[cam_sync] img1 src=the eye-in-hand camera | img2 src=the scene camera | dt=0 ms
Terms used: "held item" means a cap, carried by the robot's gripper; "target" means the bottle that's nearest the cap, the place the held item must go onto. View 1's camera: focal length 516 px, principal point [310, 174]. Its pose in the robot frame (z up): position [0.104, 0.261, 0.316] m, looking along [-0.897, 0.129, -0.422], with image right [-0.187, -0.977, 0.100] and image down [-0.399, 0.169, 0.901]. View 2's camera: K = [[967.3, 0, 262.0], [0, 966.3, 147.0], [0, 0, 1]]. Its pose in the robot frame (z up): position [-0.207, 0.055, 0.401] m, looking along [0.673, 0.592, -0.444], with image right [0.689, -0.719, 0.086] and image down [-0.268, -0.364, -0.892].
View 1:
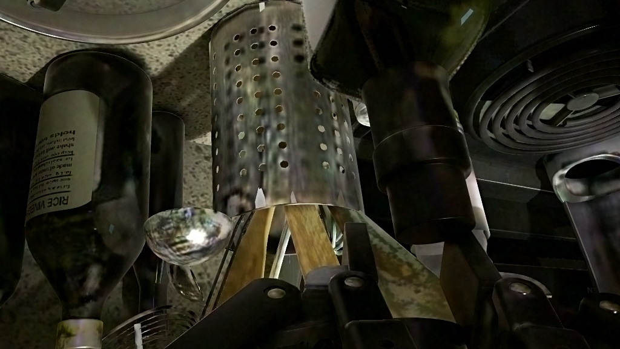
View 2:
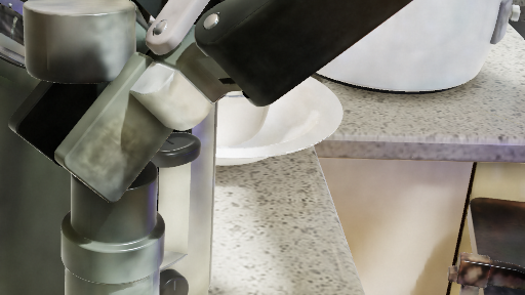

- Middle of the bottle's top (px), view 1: [435, 232]
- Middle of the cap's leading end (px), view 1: [411, 327]
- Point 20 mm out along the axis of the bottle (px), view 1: [449, 298]
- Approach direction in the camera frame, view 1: [-0.10, -0.90, 0.42]
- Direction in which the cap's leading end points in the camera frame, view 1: [0.04, -0.89, 0.46]
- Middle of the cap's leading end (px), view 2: [81, 71]
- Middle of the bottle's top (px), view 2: [114, 169]
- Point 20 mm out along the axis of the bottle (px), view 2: [116, 105]
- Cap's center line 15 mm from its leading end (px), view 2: [80, 18]
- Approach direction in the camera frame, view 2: [-0.09, 0.89, 0.44]
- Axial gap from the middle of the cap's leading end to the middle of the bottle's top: 26.5 mm
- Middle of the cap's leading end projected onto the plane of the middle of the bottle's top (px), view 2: [81, 155]
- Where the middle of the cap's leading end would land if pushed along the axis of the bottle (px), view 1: [395, 241]
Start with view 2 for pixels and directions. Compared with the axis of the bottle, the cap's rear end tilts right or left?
Left
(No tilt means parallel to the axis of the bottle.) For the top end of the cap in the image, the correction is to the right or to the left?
right
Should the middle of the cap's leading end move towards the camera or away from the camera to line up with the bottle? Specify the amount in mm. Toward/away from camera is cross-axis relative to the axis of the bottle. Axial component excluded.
Towards, 8.1 mm
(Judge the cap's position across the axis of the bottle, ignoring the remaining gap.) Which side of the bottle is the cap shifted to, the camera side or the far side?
The far side, 8.1 mm.
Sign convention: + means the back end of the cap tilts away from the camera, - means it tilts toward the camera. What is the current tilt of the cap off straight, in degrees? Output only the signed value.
+8
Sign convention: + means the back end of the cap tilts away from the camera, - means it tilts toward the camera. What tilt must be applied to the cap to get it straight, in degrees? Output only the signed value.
-8
